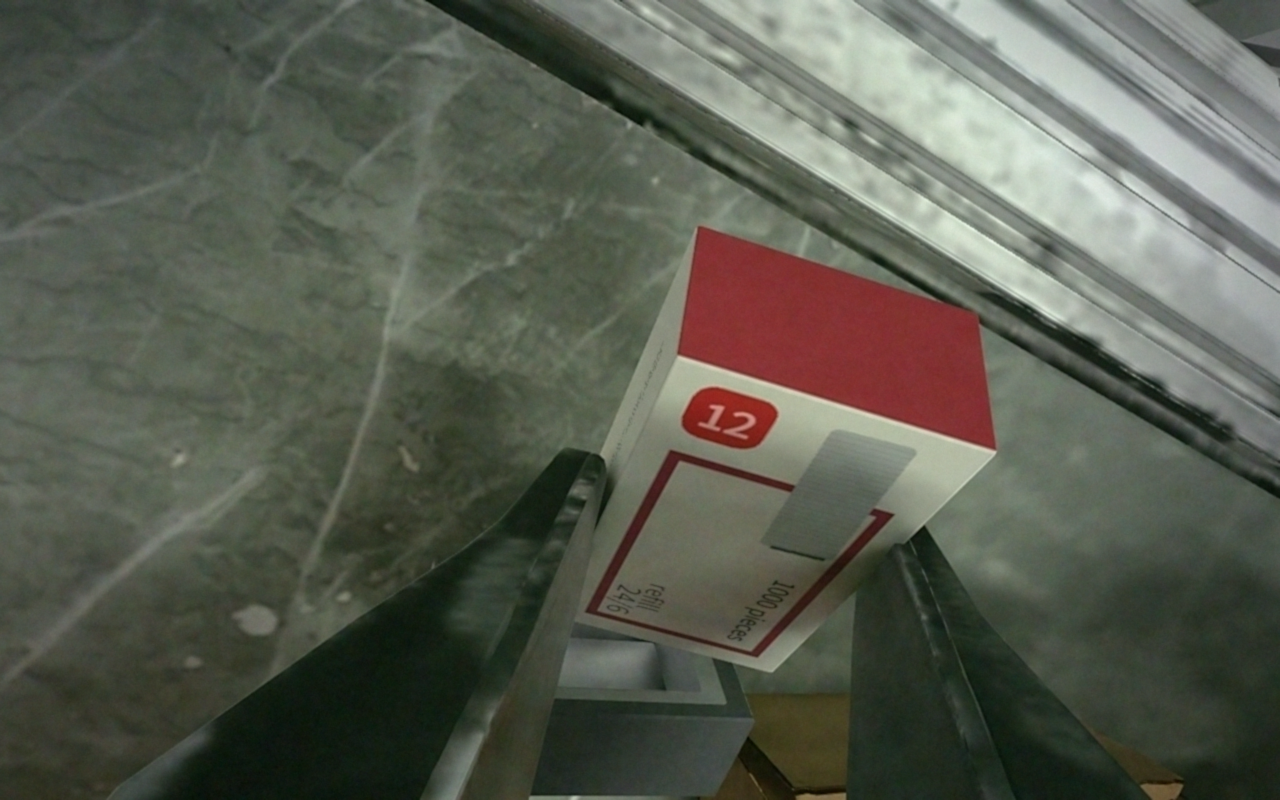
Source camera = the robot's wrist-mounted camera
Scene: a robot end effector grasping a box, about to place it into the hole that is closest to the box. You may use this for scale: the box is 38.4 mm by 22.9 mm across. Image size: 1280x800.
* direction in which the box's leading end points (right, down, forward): [-0.27, 0.60, 0.76]
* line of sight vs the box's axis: 32°
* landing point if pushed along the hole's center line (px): (638, 665)
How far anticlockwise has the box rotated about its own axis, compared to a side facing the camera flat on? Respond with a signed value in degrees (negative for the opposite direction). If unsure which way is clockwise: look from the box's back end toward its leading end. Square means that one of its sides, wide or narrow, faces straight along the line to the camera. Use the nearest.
+23
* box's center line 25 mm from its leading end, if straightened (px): (720, 472)
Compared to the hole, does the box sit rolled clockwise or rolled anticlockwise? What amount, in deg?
14° clockwise
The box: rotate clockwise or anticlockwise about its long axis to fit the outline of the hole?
anticlockwise
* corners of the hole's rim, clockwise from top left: (483, 583), (672, 598), (702, 692), (491, 683)
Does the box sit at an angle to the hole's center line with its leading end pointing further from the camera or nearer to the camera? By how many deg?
20° further
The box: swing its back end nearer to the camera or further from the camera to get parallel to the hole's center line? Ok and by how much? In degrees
20° further
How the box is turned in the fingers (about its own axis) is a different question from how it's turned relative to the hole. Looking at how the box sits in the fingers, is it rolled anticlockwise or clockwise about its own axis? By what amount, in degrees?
1° anticlockwise
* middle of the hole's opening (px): (590, 636)
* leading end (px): (672, 585)
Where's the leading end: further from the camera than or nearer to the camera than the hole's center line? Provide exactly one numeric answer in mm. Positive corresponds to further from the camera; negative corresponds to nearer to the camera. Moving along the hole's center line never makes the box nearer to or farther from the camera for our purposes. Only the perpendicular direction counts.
-2.1
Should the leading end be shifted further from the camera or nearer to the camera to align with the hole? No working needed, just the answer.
further
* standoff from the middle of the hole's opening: 20.6 mm
